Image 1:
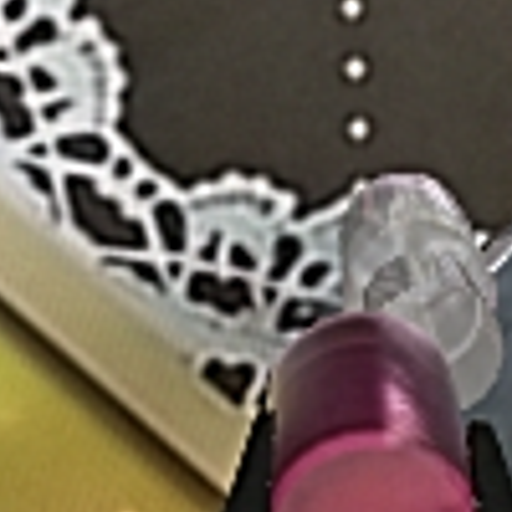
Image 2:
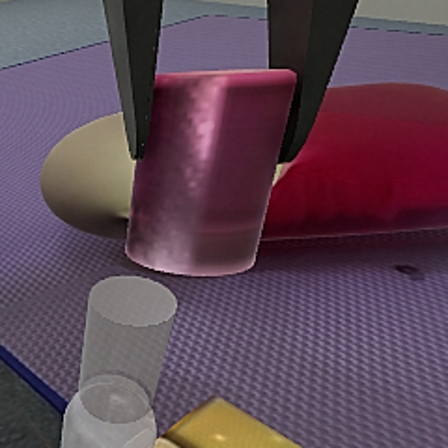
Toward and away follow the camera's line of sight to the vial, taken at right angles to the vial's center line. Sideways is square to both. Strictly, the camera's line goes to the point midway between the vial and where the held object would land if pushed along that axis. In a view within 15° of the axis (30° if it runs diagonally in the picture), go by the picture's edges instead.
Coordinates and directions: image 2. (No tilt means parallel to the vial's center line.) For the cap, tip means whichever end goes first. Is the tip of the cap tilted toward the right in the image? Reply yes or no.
yes
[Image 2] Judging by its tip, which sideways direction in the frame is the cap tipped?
Right
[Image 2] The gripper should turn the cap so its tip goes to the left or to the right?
So the tip goes to the left.
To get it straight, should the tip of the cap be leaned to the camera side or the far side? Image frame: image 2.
Lean it 13° to the far side.
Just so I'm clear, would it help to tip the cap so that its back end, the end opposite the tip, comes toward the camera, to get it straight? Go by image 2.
Yes
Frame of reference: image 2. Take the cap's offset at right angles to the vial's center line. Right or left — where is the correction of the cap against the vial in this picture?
Left
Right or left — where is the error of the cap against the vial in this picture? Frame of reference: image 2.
Right
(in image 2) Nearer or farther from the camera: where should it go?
nearer
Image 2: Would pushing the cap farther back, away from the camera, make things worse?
Yes
